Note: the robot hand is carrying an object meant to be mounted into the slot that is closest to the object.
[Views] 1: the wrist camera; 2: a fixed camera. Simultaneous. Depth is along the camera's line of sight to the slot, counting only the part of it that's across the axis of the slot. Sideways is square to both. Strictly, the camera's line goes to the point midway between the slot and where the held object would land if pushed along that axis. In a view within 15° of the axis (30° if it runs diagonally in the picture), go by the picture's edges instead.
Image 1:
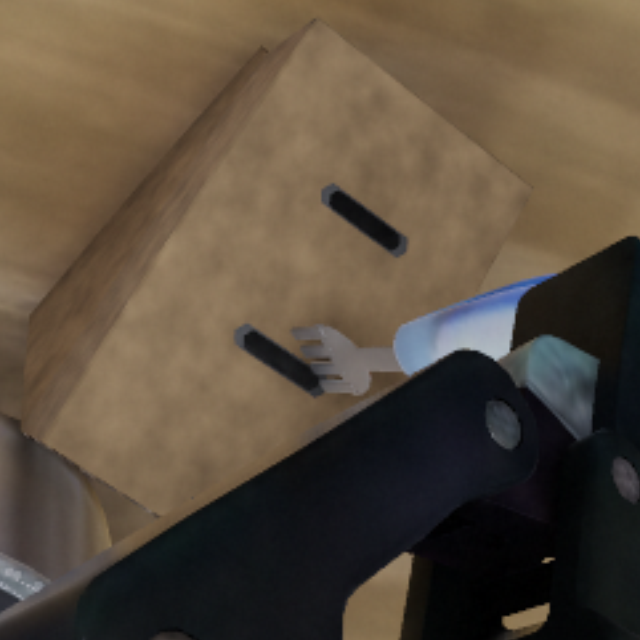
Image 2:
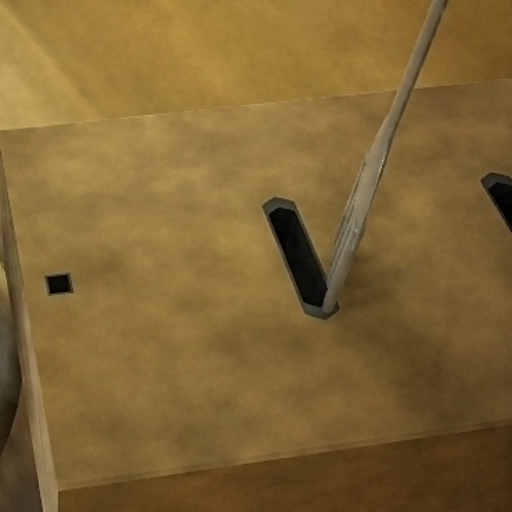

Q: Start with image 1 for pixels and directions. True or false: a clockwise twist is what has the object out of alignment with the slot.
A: True
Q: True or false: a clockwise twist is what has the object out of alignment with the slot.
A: True
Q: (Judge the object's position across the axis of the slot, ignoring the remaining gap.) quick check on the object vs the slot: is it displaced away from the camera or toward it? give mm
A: away from the camera, 6.6 mm
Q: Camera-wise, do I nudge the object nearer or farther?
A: nearer
